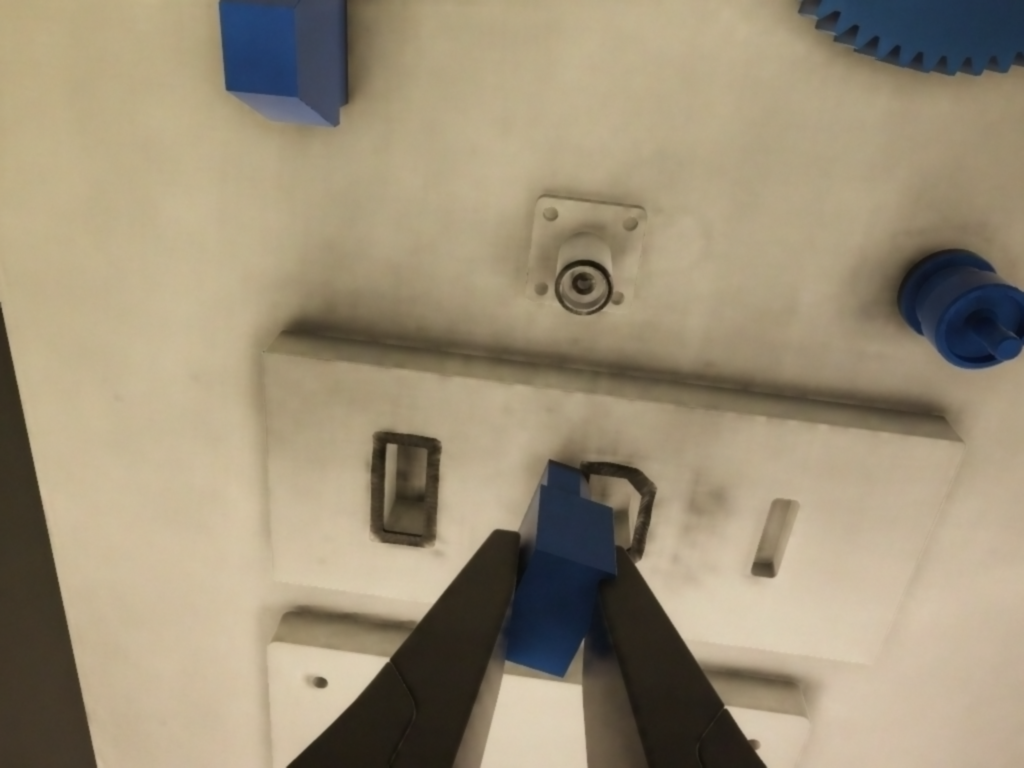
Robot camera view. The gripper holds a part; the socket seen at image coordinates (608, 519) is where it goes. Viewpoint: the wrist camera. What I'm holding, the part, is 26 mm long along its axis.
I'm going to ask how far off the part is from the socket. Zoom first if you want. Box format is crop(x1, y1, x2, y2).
crop(440, 360, 770, 690)
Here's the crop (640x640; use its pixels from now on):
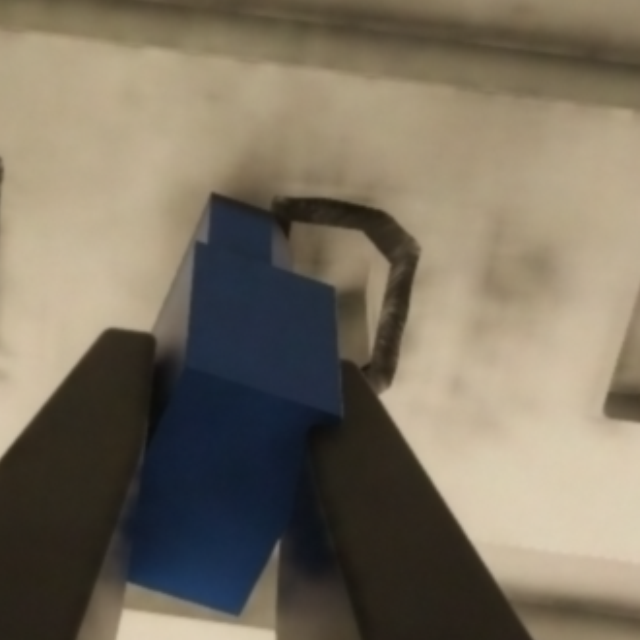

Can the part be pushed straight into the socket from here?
No. Move the part 9.2 mm right and 4.8 mm to the far side. Then push it straight in.

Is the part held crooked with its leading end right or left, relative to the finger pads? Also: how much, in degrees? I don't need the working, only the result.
0°
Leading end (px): (224, 285)
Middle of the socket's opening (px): (327, 309)
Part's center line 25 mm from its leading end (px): (213, 483)
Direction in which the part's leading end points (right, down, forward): [0.08, -0.45, 0.89]
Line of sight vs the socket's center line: 36°
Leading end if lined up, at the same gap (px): (327, 332)
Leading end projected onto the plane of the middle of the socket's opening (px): (225, 263)
